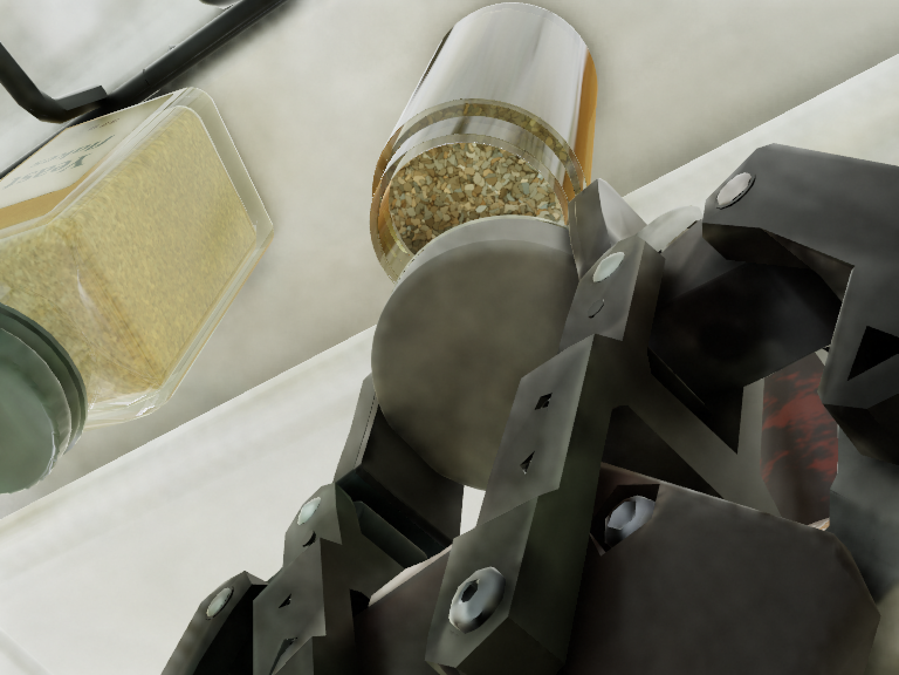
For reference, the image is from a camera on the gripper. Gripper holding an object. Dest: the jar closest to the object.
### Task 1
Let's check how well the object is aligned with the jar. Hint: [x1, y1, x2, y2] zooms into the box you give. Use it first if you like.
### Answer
[339, 0, 899, 560]
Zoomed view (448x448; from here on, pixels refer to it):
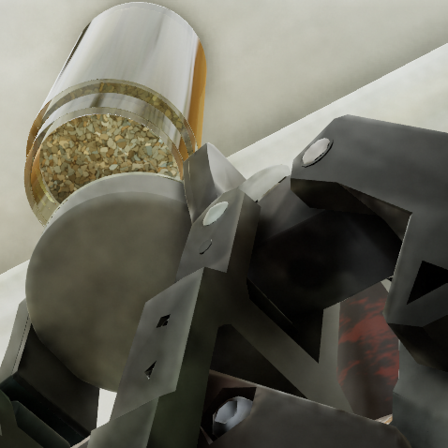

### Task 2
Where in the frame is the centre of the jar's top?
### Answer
[104, 186]

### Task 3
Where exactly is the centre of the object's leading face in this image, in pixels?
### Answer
[140, 273]

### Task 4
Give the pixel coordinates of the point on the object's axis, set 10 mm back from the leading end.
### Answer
[135, 293]

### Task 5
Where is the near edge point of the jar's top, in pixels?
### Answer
[121, 108]

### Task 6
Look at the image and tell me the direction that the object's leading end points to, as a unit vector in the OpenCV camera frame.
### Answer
[0.15, -0.39, 0.91]

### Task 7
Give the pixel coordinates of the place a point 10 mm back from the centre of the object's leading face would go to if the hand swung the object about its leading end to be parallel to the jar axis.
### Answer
[135, 299]

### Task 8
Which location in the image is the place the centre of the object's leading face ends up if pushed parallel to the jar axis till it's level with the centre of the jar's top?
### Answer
[150, 217]

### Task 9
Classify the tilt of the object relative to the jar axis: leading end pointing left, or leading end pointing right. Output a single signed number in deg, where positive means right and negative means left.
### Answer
2

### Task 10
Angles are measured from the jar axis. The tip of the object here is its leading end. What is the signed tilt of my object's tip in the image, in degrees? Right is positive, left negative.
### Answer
2°

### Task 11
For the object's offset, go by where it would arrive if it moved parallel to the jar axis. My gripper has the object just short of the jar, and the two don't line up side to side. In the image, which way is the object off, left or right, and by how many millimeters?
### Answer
Right, 12.1 mm

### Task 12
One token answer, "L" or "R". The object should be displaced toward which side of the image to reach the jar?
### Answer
L

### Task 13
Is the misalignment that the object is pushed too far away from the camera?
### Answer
Yes

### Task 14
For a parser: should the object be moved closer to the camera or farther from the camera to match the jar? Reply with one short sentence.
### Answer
It should be moved closer to the camera.

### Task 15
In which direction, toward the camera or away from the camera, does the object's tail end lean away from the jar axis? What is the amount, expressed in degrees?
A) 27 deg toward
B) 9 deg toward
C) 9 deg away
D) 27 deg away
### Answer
B

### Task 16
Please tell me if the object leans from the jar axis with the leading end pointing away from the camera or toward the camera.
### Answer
away
